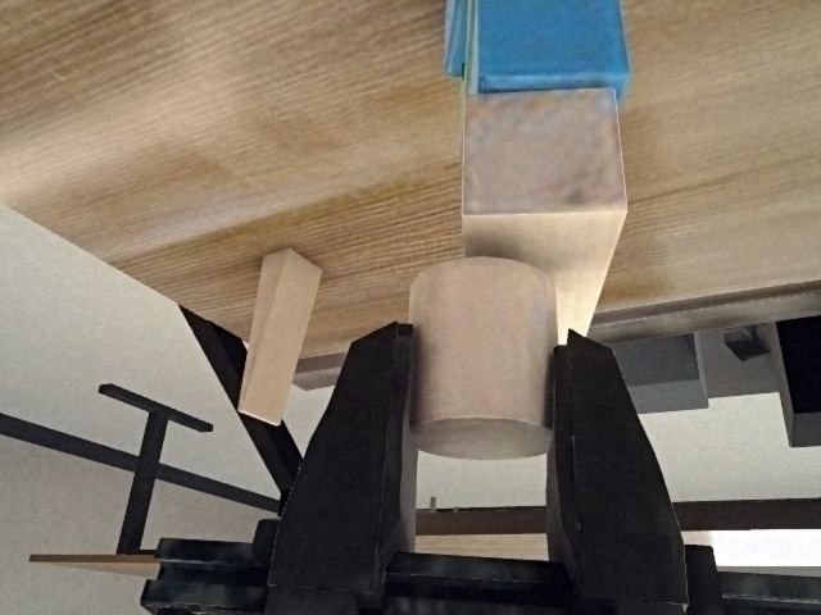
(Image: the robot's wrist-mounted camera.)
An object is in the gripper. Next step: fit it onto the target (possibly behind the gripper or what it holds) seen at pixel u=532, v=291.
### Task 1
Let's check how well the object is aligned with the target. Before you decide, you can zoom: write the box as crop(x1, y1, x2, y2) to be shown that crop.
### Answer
crop(230, 0, 740, 510)
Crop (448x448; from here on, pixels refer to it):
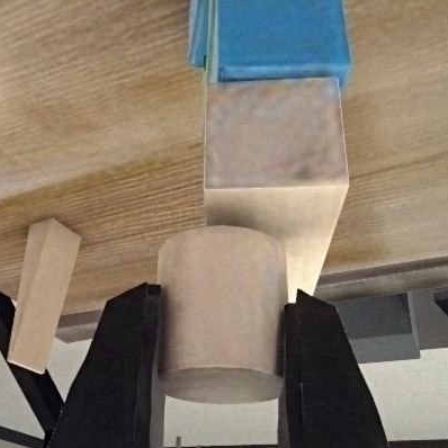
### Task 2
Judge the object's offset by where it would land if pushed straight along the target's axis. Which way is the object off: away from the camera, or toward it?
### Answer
toward
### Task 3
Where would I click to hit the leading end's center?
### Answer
(221, 257)
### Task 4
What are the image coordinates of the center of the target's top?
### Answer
(266, 256)
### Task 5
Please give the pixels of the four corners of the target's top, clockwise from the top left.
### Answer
(202, 187), (350, 186), (311, 304), (208, 303)
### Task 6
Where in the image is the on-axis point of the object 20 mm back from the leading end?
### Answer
(221, 341)
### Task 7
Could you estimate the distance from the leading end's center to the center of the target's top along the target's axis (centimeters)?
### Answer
0.69
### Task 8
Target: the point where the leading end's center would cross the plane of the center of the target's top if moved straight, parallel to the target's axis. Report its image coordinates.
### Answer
(222, 230)
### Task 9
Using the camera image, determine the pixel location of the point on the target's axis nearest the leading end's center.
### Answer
(266, 281)
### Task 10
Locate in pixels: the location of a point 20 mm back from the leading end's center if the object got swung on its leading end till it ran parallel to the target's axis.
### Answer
(220, 341)
